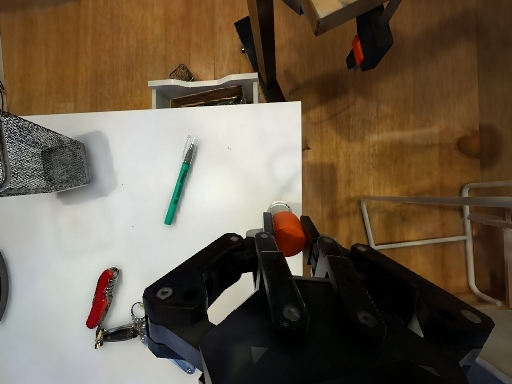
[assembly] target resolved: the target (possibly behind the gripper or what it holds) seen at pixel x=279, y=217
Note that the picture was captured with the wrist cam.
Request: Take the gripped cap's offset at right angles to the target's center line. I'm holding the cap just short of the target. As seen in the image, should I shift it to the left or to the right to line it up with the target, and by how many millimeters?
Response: To the left, 3 mm
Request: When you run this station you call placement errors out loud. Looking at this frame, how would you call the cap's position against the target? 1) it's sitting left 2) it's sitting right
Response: 2
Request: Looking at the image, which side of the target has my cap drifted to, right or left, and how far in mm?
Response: Right, 3 mm
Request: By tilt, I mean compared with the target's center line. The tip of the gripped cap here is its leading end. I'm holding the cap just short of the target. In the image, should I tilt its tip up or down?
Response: Down
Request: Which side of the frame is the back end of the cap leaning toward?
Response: Right
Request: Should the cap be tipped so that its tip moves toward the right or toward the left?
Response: Its tip should move toward the right.
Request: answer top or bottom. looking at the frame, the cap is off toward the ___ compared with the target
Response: bottom
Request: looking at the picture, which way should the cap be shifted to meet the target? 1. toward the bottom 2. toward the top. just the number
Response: 2
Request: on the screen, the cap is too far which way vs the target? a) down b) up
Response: a
